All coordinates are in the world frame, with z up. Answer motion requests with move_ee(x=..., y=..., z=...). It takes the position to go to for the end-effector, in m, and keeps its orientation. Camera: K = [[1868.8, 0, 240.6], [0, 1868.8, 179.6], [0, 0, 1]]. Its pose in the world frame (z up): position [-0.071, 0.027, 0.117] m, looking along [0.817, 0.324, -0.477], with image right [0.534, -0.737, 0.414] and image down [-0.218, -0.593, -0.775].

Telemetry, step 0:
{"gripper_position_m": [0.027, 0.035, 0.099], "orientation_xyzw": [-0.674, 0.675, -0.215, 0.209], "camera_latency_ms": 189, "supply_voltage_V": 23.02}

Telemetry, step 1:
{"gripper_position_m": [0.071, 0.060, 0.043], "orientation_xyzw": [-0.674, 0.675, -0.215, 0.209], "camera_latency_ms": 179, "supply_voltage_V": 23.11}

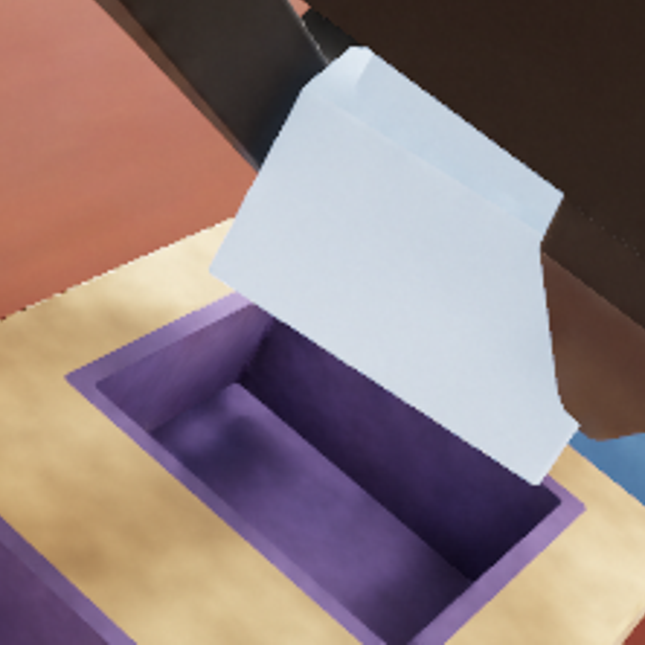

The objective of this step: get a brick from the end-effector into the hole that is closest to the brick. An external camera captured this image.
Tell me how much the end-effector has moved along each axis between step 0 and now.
[0.044, 0.025, -0.056]

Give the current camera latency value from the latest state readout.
179 ms

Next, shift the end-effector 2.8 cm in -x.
move_ee(x=0.043, y=0.060, z=0.043)
